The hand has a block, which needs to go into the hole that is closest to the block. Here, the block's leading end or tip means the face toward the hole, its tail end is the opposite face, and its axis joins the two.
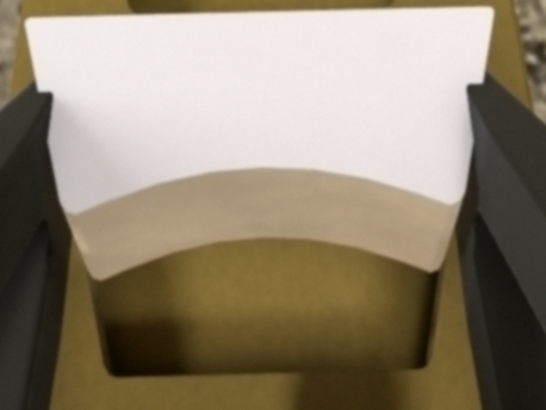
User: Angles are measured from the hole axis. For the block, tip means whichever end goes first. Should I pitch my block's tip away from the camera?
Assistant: Yes.
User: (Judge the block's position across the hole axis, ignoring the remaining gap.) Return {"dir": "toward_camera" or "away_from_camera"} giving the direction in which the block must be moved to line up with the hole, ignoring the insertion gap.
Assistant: {"dir": "toward_camera"}
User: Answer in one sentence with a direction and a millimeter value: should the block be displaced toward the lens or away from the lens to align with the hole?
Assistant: It should be displaced 0.8 mm toward the lens.
